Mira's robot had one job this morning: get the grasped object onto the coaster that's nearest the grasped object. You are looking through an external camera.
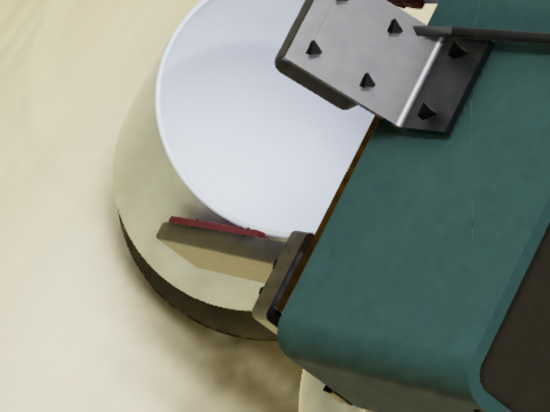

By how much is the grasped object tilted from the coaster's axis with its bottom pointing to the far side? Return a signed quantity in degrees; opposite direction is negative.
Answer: 6

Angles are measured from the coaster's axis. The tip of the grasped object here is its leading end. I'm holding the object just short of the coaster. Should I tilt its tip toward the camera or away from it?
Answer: Toward the camera.

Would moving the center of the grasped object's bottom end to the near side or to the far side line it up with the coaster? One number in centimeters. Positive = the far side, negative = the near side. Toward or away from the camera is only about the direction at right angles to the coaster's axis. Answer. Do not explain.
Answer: 0.44
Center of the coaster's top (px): [272, 188]
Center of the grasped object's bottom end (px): [250, 176]
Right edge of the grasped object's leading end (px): [385, 173]
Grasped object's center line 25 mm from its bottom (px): [260, 158]
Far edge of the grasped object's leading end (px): [245, 43]
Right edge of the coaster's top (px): [428, 180]
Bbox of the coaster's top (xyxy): [117, 43, 427, 337]
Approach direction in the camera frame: [-0.02, 0.26, 0.97]
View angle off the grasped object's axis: 15 degrees
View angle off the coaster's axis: 18 degrees
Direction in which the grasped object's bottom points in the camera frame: [-0.17, 0.17, 0.97]
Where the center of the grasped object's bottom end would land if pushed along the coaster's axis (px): [252, 202]
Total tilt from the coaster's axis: 10 degrees
